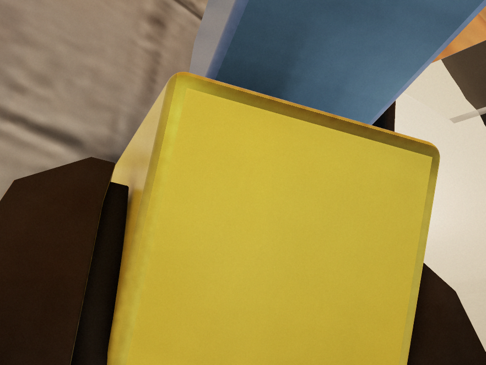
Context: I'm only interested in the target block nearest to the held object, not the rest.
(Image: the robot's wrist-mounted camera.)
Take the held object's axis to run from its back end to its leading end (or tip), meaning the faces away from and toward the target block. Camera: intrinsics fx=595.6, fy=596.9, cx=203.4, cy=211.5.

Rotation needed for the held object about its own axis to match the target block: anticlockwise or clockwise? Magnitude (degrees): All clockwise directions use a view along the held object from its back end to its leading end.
Anticlockwise, 3 deg
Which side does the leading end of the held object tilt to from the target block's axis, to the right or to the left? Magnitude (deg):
Right, 5 deg
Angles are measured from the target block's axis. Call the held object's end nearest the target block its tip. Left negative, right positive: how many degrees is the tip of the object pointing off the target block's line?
5°
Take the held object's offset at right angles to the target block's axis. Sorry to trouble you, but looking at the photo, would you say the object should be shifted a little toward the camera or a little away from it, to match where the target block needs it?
away
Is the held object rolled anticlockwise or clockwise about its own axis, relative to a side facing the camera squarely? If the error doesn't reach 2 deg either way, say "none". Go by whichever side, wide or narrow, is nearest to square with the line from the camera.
Clockwise
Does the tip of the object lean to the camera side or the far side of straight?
It leans to the camera side, by 17°.
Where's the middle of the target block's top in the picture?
(299, 94)
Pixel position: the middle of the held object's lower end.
(230, 154)
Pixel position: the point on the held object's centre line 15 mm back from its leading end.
(208, 258)
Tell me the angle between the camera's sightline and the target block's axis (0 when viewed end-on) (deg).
54 deg
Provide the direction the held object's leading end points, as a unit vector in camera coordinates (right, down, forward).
[0.21, -0.97, 0.11]
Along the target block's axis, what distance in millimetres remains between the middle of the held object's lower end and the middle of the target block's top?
12.2 mm
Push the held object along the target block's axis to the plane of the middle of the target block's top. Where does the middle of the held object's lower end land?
(240, 83)
